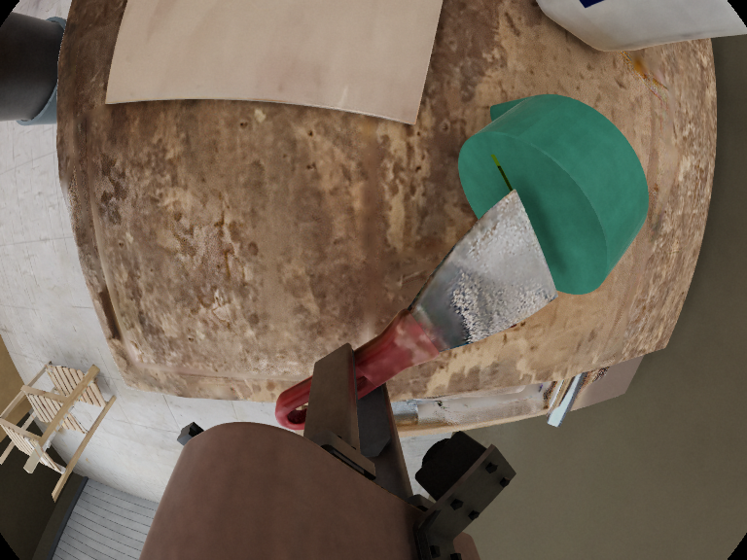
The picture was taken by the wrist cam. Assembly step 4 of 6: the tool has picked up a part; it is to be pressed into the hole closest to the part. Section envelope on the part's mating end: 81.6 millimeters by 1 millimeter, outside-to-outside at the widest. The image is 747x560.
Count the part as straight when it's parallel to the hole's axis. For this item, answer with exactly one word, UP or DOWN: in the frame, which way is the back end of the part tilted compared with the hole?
UP
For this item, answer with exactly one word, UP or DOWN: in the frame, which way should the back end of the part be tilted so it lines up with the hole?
DOWN
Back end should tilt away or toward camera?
toward
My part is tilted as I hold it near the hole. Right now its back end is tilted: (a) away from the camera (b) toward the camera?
a
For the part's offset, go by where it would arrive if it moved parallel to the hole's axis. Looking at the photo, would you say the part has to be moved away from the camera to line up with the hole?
Yes
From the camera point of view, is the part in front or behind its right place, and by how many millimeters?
In front, 14.6 mm
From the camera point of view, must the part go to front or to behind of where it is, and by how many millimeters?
To behind, 14.6 mm
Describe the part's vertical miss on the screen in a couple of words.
Too far down
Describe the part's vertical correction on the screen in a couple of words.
Move it up
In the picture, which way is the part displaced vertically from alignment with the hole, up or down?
Down
